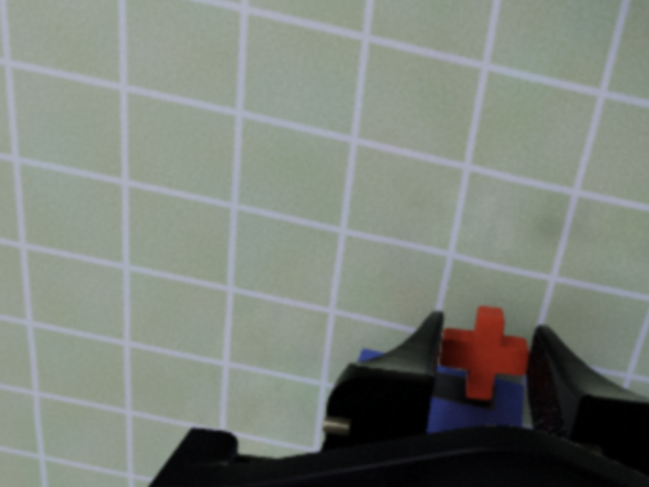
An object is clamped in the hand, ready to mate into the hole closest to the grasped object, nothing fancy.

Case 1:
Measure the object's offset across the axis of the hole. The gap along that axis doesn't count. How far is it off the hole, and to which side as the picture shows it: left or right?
10 mm to the right
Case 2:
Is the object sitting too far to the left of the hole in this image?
No
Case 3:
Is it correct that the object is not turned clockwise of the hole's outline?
Yes
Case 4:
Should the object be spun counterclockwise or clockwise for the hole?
Clockwise
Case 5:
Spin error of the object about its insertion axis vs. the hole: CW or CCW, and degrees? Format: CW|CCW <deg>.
CCW 3
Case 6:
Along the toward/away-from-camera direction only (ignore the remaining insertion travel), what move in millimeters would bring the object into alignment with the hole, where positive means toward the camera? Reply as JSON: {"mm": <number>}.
{"mm": -6}
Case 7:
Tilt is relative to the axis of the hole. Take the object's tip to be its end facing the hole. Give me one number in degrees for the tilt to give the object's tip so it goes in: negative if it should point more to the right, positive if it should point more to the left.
+6°
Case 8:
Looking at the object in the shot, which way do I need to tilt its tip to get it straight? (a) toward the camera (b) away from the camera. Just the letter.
b
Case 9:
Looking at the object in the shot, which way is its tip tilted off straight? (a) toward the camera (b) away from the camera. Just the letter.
a
